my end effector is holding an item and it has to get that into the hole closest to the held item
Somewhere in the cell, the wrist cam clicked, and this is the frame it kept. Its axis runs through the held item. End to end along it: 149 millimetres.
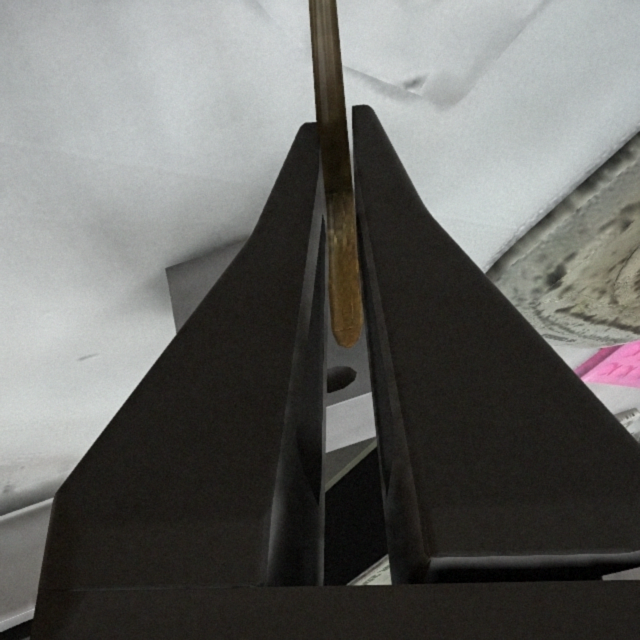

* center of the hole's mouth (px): [333, 379]
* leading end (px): [348, 345]
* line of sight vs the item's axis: 30°
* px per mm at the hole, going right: 3.6
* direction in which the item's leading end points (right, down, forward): [0.08, 0.53, 0.84]
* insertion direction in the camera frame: [0.17, 0.52, 0.84]
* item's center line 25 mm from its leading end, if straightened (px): [333, 291]
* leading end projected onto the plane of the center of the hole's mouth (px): [355, 370]
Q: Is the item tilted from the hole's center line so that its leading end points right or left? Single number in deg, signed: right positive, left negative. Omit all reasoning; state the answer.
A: -5
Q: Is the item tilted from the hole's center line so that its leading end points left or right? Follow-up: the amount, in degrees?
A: 5° left
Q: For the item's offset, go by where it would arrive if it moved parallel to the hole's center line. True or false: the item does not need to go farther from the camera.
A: True
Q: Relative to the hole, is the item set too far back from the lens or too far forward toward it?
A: Too far back from the lens, 1 mm.
